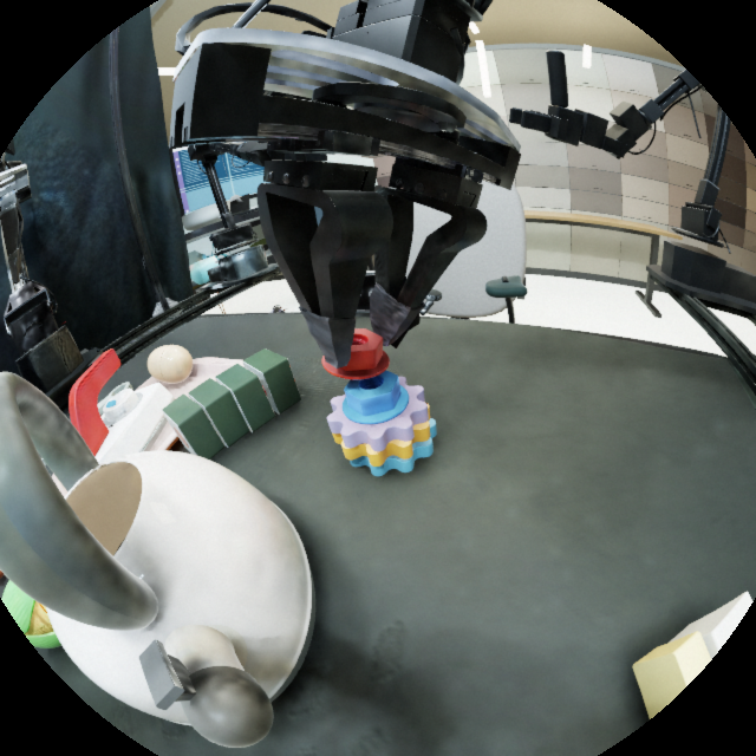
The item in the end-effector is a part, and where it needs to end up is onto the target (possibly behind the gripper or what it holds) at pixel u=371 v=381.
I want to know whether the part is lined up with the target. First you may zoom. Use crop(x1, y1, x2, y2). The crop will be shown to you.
crop(290, 300, 440, 450)
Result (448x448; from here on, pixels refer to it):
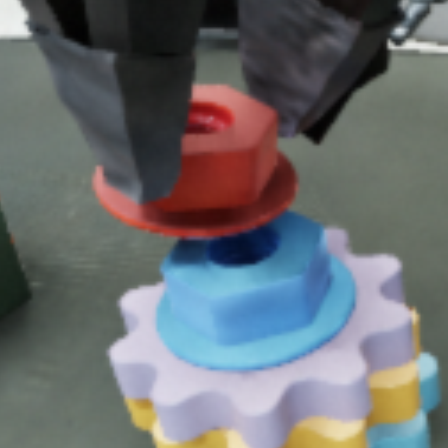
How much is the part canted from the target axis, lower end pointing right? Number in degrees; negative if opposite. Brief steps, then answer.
Lower end at (196, 184)
10 mm back along its center line: (196, 132)
If it were straight, that would be at (184, 132)
The difference has a component of 12.2 px right
At about 6.06 px/mm, that's 12.2 / 6.06 = 2.0 mm
Its upper end leans asin(2.0 / 10) = 12° that way, so its lower end points left
Final answer: -12
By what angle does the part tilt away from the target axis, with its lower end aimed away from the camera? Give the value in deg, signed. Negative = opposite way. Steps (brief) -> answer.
If it were straight, the part would be seen about 61° from end-on
It's seen about 59° from end-on
Its upper end leans 61 - 59 = 2° closer to the camera, so its lower end points farther from the camera
Final answer: 2
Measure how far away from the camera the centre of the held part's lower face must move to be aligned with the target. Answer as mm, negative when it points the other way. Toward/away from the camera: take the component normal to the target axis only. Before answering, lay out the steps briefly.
Lower end at (196, 184), target at (242, 244)
Gap along the axis ≈ 5.7 mm
Pushed straight on, it lands at (202, 212)
Its miss has a component of 39.5 px farther from the camera
Scale that way ≈ 3.11 px/mm
Offset = 39.5 / 3.11 = 12.7 mm
Final answer: -12.7
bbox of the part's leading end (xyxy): [94, 137, 297, 241]
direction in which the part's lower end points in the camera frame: [-0.05, 0.83, 0.56]
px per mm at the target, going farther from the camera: 3.3
